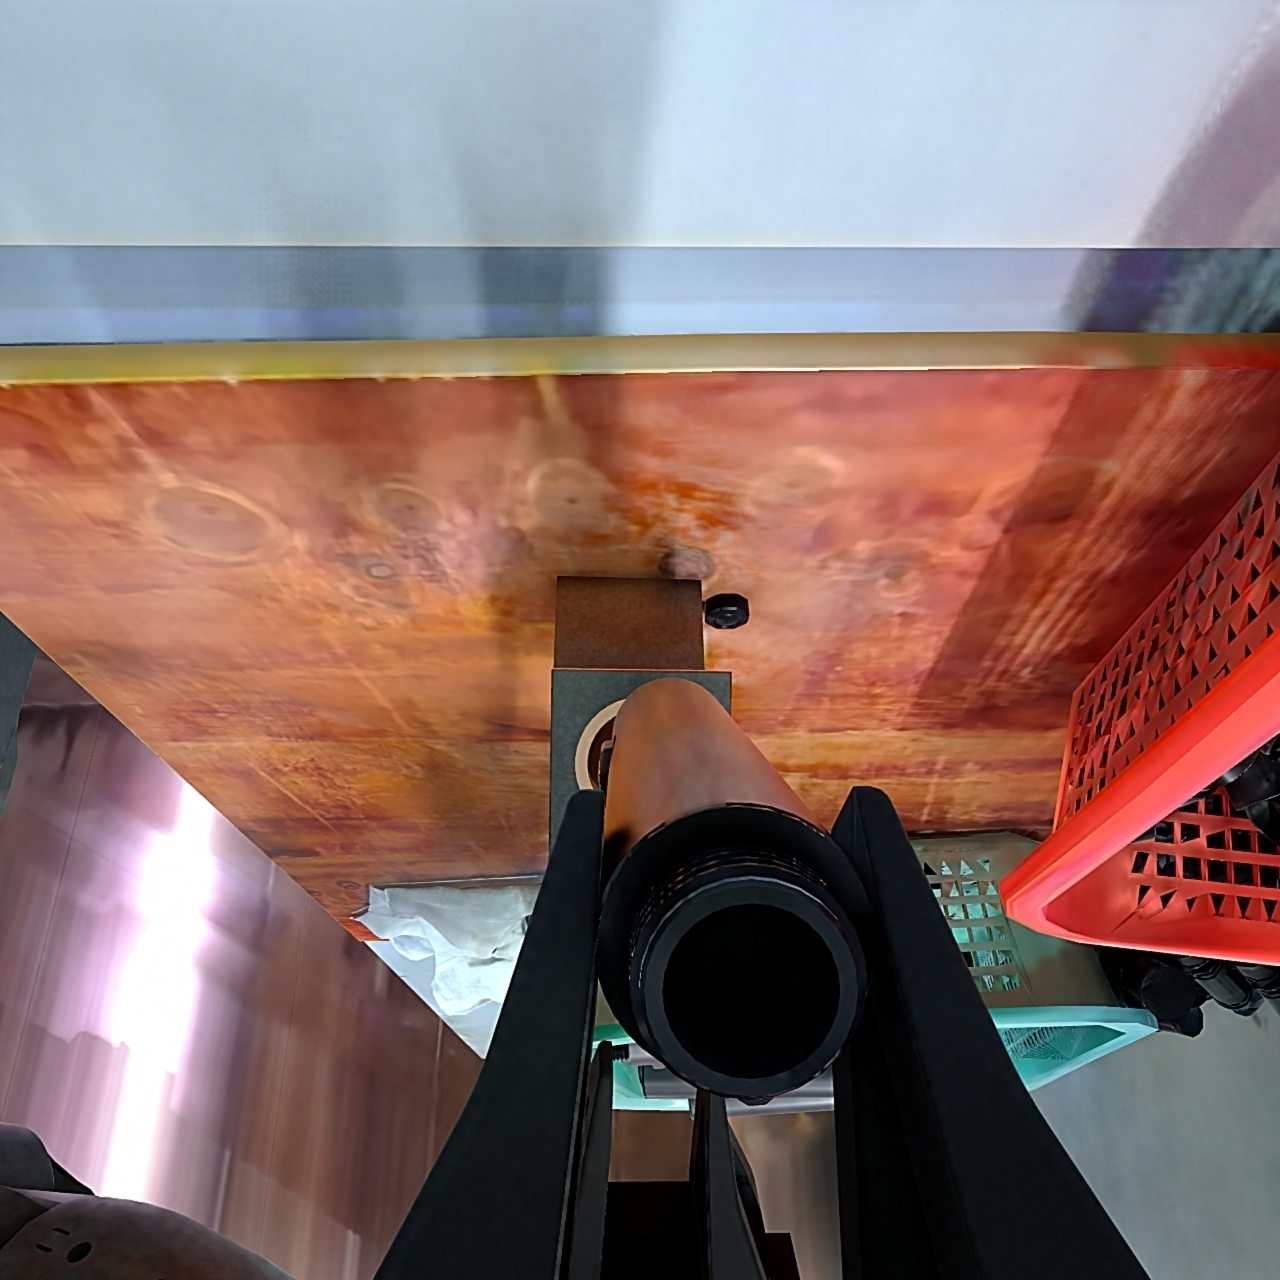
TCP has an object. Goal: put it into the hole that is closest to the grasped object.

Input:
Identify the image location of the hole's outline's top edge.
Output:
(642, 708)

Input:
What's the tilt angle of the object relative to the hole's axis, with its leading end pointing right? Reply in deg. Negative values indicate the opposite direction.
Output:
3

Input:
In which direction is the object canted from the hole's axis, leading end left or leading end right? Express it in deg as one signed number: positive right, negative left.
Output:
3

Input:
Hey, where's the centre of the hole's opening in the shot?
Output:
(642, 763)

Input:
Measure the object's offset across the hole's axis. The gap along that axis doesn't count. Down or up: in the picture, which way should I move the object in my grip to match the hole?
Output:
down

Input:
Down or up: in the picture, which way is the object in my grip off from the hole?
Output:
up

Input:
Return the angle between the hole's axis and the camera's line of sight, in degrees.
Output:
7 deg

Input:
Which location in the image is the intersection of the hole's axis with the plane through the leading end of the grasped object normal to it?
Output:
(652, 776)

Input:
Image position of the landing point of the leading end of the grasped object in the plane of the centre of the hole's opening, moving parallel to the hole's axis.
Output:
(658, 727)

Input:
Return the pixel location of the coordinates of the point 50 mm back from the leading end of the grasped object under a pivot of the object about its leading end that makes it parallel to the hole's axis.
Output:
(699, 755)

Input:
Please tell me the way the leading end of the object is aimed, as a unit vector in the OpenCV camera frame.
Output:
[-0.01, -0.05, 1.00]

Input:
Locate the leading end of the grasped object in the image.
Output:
(670, 735)

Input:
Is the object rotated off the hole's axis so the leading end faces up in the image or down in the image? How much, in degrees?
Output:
up, 4 deg

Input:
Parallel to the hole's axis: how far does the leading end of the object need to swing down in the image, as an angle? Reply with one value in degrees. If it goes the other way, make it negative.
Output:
4

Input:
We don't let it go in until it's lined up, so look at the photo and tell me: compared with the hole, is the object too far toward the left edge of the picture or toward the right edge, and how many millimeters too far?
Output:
Toward the right edge, 4.1 mm
